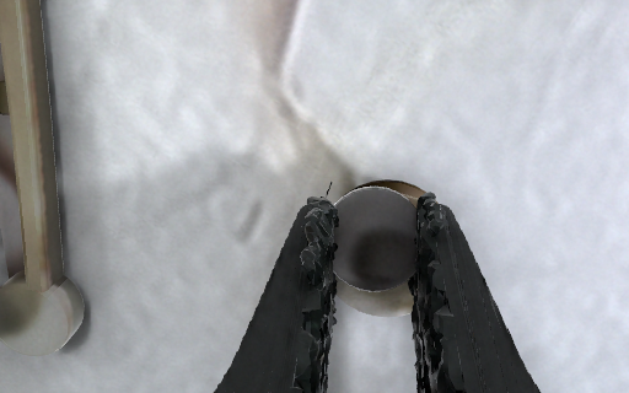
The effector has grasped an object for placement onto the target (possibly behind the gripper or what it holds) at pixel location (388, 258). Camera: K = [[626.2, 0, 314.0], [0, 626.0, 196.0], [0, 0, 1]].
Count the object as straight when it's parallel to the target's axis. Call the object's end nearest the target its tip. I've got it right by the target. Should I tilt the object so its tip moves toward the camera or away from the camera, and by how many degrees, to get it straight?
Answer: Tip toward the camera, 14°
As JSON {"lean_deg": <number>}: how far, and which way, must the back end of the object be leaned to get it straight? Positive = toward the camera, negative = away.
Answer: {"lean_deg": -14}
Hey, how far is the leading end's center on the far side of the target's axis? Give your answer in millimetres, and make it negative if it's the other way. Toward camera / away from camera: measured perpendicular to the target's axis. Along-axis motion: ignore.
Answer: -5.6
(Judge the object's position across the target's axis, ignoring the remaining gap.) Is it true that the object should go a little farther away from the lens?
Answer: Yes
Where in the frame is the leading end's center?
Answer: (373, 236)
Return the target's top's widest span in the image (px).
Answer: 136
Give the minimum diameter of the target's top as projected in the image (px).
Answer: 123
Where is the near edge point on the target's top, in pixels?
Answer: (384, 193)
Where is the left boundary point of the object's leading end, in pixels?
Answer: (322, 239)
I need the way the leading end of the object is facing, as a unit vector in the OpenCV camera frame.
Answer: [0.08, -0.08, 0.99]
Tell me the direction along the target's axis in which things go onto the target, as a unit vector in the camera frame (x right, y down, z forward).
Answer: [0.08, -0.32, 0.94]
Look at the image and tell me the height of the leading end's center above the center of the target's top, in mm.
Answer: 3.6
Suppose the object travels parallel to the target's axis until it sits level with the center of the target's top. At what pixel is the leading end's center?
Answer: (373, 228)
